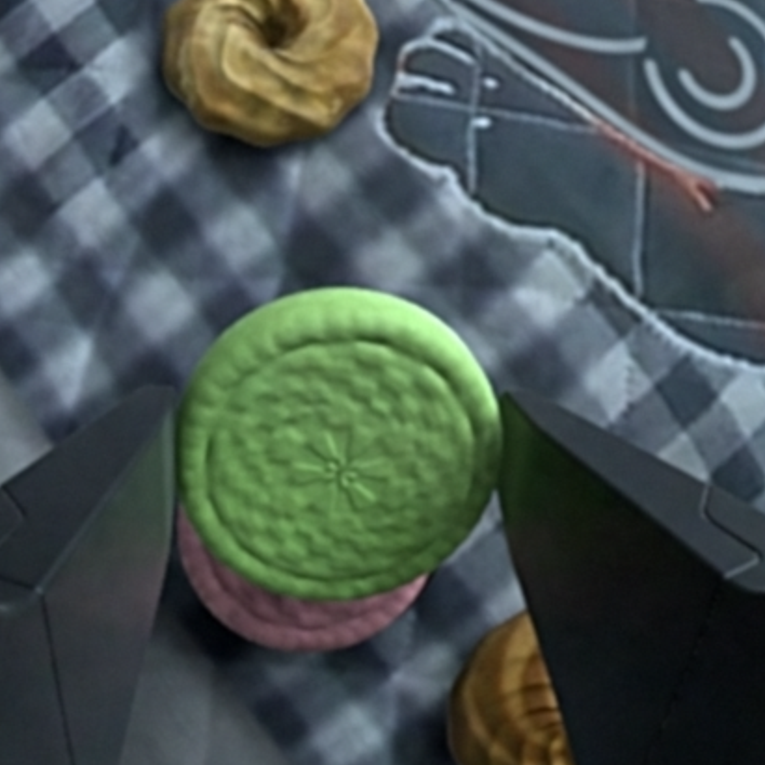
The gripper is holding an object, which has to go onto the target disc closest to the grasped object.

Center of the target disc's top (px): (307, 527)
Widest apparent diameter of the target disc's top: 258 px
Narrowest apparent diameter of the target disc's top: 253 px
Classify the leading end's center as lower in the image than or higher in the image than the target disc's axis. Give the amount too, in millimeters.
Higher, 13 mm
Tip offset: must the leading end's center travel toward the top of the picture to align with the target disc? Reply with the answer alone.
No
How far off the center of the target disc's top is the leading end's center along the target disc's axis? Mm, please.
Unclear from nearly end-on: roughly 4 to 18 mm. A look from the side would settle it.
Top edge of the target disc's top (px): (307, 397)
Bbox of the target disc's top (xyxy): [179, 398, 436, 652]
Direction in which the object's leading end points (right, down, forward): [0.01, -0.29, 0.96]
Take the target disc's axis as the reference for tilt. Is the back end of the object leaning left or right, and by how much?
Right, 3°
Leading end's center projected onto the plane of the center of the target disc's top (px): (331, 437)
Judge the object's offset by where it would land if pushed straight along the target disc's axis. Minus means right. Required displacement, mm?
4 mm
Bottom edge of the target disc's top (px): (307, 654)
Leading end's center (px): (334, 436)
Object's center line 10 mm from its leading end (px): (341, 472)
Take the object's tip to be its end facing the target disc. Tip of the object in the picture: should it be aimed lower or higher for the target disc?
lower
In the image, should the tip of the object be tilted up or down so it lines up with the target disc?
down
